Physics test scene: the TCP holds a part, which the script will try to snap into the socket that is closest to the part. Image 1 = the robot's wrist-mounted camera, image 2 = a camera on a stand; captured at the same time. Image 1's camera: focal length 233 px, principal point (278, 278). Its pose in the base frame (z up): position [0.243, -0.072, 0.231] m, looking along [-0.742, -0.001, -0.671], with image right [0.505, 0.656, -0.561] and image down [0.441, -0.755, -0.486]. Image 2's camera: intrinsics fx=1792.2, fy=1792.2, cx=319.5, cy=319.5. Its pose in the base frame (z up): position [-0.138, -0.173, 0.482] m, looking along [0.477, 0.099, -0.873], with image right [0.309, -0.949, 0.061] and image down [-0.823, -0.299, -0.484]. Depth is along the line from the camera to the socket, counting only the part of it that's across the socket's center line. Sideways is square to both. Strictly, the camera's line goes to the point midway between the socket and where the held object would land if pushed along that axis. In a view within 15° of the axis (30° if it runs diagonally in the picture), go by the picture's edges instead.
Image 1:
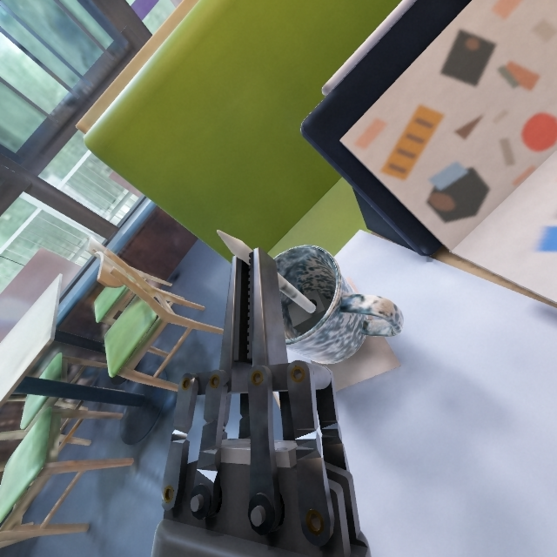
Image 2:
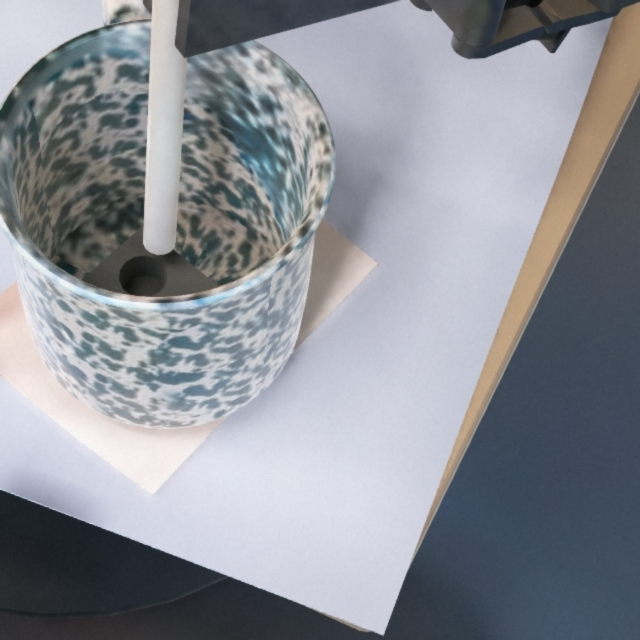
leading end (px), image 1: (312, 309)
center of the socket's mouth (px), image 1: (310, 305)
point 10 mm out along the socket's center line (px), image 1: (305, 301)
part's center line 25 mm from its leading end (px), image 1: (300, 299)
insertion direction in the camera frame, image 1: [0.56, 0.49, 0.67]
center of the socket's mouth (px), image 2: (143, 276)
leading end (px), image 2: (159, 246)
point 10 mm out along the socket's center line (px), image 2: (142, 258)
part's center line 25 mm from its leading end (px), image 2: (161, 190)
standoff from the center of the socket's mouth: 5 mm
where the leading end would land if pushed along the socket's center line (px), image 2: (159, 255)
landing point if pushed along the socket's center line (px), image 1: (314, 311)

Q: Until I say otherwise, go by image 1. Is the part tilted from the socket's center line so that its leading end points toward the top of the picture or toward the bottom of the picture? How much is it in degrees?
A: 0°

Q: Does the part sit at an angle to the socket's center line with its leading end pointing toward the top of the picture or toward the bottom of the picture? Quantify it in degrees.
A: 0°

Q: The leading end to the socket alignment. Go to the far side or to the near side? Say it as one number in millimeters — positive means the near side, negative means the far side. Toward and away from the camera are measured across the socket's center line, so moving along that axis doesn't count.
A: -8

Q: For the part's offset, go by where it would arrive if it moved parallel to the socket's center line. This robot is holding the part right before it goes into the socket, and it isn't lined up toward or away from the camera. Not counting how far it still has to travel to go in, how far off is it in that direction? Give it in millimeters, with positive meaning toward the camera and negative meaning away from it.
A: +8 mm

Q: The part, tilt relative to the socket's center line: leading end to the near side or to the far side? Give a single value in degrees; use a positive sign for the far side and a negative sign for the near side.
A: 7

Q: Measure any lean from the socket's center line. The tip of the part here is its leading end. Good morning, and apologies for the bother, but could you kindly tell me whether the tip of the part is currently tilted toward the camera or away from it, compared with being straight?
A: Away
